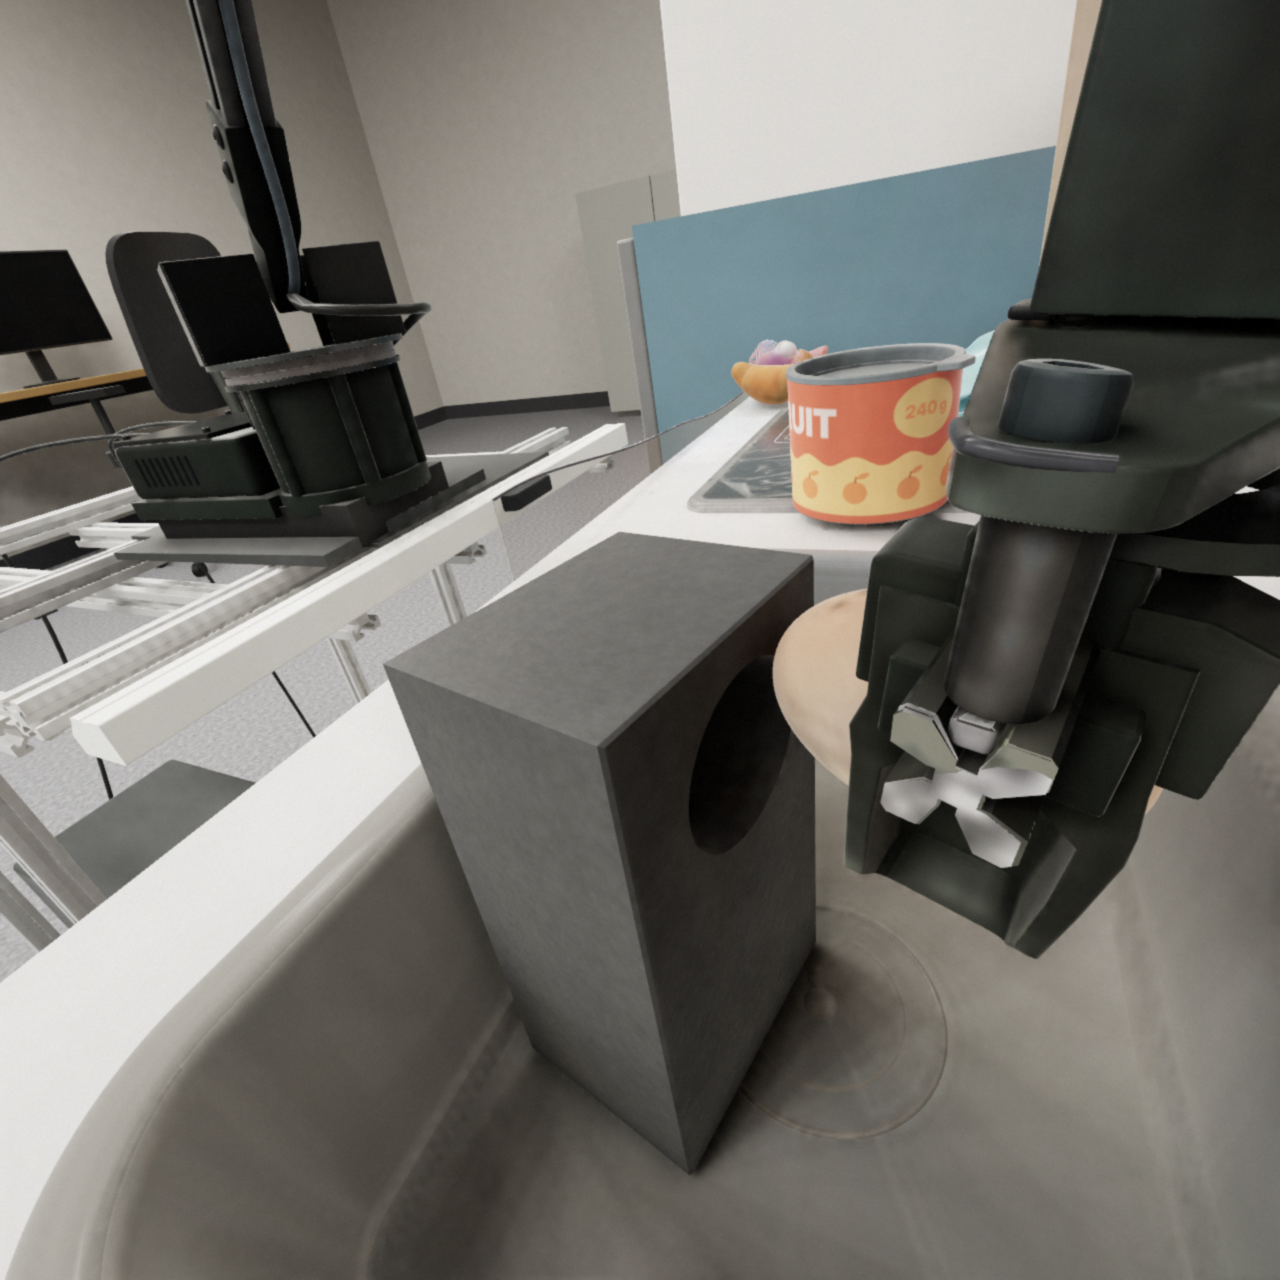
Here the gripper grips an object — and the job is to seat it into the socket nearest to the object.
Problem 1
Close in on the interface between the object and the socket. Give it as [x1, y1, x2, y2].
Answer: [500, 230, 1180, 910]
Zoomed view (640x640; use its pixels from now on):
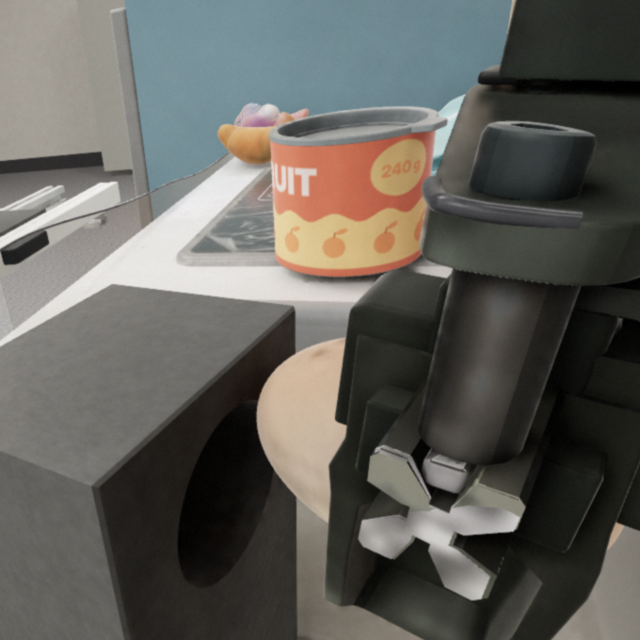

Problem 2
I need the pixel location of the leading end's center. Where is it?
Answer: (267, 391)

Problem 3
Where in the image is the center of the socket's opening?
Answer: (232, 493)

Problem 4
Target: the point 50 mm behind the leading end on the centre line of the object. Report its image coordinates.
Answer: (577, 509)

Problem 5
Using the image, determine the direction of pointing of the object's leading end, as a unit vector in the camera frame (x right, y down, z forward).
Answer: [-0.75, -0.33, 0.57]

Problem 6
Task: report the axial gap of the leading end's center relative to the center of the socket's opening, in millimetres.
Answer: 1.1 mm

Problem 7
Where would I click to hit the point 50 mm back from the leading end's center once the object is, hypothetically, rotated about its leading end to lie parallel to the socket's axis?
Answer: (593, 462)

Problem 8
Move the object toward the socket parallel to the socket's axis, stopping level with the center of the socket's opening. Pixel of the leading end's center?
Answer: (261, 390)

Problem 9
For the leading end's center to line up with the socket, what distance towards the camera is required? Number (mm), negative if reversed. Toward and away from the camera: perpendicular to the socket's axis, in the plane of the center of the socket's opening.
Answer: 1.0

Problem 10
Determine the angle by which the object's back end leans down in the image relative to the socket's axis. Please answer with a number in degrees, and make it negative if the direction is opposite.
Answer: 8

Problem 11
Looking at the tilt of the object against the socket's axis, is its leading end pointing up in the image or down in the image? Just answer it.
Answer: up
